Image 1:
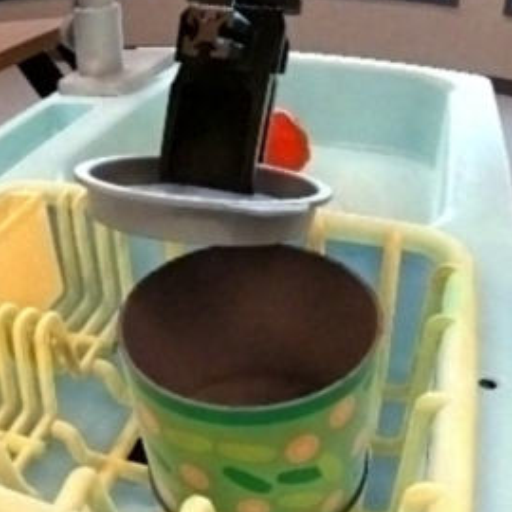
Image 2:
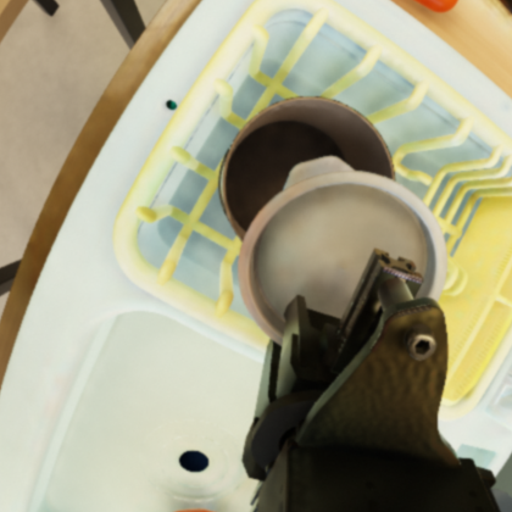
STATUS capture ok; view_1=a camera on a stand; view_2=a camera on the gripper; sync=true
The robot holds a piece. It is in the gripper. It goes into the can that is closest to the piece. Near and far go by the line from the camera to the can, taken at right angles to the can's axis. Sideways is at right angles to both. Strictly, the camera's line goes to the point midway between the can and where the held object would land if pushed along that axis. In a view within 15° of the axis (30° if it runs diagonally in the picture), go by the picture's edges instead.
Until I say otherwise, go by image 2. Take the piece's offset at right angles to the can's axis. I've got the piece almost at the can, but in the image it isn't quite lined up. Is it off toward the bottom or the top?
bottom

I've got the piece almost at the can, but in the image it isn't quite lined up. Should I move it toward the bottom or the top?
top

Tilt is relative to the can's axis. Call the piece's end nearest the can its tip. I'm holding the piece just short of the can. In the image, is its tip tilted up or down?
Up

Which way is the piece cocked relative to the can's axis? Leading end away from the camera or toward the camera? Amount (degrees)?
away, 6.0°

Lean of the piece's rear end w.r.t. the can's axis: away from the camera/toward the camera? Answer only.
toward

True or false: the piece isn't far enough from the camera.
False

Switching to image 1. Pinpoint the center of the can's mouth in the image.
[248, 312]

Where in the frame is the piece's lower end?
[200, 213]

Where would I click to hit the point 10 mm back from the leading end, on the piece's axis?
[204, 175]

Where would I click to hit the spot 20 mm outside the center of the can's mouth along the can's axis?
[245, 240]

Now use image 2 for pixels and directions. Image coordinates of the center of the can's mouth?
[312, 185]

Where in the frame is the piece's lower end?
[342, 263]

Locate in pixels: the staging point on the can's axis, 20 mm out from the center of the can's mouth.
[327, 185]

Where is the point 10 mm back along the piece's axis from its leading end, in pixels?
[345, 277]

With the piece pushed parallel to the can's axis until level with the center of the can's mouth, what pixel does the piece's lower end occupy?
[330, 256]

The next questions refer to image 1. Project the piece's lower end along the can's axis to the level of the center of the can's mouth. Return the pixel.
[203, 260]

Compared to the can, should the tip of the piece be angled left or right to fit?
Right.

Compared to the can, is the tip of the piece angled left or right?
Left.
